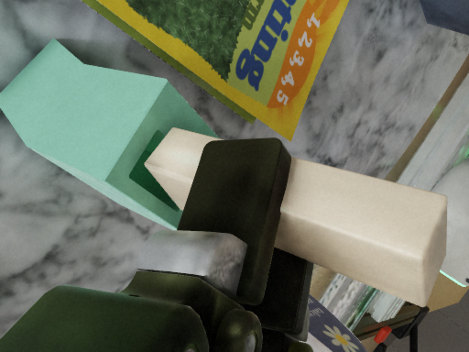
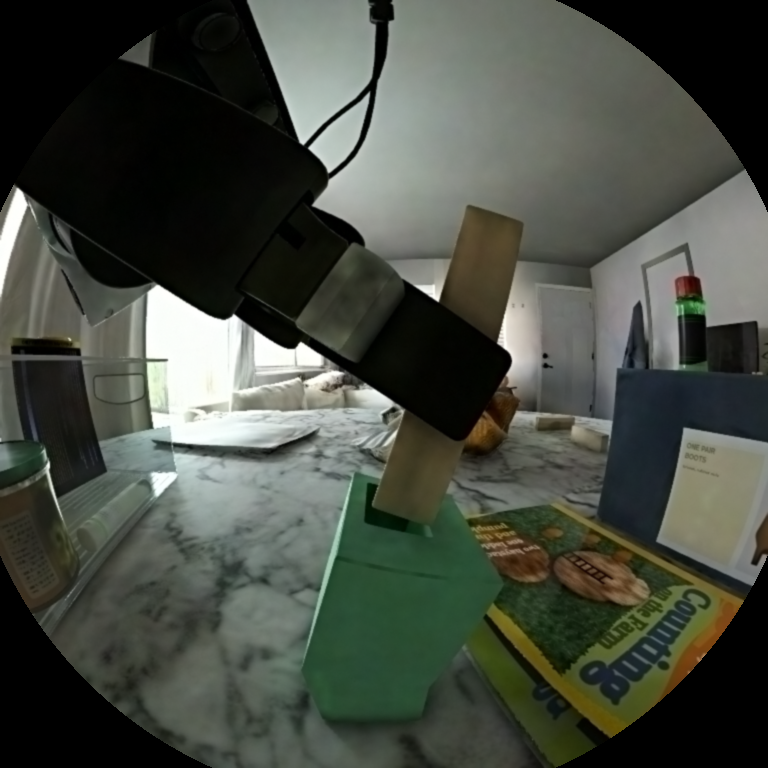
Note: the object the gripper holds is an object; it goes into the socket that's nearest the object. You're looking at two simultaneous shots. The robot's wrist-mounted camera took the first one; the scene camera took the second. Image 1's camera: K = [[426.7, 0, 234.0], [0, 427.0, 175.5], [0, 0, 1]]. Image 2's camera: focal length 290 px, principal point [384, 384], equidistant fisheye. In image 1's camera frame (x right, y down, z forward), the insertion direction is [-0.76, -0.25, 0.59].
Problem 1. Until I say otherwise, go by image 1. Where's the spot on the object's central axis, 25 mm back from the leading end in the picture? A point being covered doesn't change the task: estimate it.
[239, 190]
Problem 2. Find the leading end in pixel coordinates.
[176, 169]
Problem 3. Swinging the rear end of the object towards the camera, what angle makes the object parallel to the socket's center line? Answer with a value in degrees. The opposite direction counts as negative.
1
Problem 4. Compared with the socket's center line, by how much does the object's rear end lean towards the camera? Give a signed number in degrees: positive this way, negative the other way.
-1
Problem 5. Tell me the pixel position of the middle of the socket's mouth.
[168, 173]
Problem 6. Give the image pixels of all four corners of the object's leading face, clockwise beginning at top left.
[172, 125], [205, 174], [179, 210], [142, 163]
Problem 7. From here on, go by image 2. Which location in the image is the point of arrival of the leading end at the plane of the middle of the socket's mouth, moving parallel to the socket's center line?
[402, 507]
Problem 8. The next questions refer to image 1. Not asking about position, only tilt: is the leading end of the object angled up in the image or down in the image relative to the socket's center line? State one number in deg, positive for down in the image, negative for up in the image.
1
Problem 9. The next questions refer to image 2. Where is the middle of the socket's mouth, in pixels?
[395, 507]
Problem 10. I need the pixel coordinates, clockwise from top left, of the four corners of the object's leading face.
[385, 476], [430, 491], [431, 528], [370, 507]
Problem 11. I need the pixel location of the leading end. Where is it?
[405, 498]
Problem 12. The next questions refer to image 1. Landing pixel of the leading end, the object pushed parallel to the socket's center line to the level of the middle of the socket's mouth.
[170, 167]
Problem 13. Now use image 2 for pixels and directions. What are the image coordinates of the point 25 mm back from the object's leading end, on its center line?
[436, 412]
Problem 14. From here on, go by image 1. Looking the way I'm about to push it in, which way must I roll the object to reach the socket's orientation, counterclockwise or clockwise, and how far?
Counterclockwise, 10°.
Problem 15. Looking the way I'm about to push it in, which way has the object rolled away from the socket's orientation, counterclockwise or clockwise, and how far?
Clockwise, 10°.
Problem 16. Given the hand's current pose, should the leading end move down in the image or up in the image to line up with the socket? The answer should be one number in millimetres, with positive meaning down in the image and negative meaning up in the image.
1.9
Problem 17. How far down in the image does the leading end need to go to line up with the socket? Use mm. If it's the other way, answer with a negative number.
1.9
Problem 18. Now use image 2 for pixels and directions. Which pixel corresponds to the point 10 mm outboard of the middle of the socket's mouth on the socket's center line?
[407, 474]
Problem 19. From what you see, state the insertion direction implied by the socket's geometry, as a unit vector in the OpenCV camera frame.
[-0.28, 0.96, 0.03]
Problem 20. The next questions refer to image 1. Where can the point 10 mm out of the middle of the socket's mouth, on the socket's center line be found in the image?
[190, 181]
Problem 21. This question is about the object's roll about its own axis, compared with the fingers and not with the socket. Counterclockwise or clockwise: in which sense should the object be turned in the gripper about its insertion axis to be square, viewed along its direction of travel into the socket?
Counterclockwise
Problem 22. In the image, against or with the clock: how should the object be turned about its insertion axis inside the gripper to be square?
against the clock
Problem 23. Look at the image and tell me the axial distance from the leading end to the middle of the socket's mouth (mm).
2.8
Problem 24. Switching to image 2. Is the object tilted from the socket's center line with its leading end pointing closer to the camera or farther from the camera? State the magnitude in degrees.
1° farther
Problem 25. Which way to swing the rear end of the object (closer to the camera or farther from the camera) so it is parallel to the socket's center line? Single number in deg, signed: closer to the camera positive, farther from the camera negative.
-1
